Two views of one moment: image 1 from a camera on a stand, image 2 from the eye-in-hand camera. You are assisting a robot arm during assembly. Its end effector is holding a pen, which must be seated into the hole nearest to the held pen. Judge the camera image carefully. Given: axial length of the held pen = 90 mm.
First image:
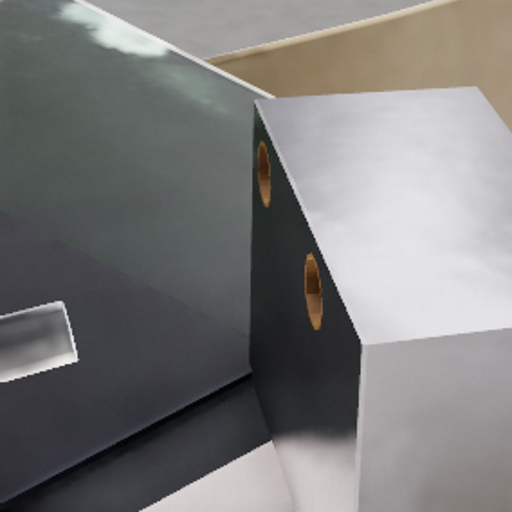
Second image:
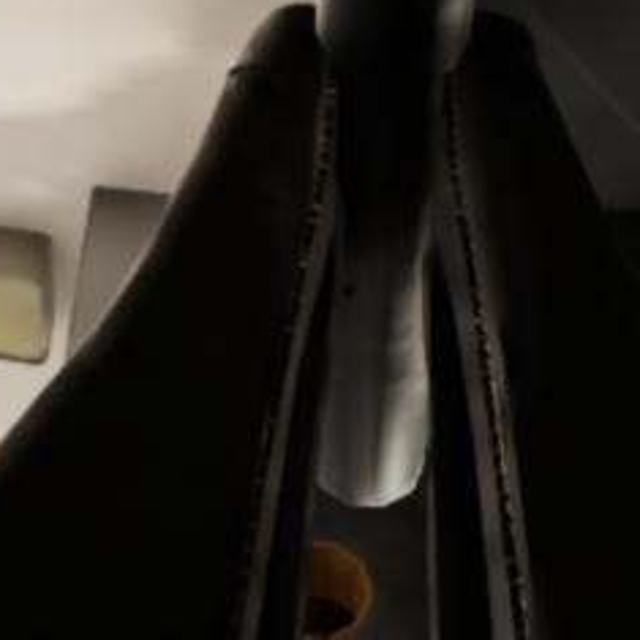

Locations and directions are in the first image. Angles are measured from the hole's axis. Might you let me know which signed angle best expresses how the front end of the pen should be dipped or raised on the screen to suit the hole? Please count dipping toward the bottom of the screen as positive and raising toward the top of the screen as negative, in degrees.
+10°

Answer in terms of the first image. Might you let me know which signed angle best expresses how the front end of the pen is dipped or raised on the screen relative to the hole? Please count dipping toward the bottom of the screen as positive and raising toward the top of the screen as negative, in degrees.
-10°
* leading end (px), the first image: (69, 330)
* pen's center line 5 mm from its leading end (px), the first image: (35, 340)

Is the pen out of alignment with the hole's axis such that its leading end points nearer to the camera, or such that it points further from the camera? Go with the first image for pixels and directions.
nearer

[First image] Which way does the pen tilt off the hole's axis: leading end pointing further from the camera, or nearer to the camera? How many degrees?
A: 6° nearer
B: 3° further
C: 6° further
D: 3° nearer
A
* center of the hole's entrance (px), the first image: (313, 291)
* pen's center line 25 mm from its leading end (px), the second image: (376, 314)
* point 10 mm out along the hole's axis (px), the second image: (314, 572)

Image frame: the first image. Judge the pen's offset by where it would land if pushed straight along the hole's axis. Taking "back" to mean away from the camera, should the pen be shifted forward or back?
forward

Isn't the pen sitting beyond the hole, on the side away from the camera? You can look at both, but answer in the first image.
Yes
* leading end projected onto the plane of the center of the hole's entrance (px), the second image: (356, 550)
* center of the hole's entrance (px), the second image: (314, 591)
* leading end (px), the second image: (366, 461)
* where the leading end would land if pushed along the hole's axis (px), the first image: (306, 305)
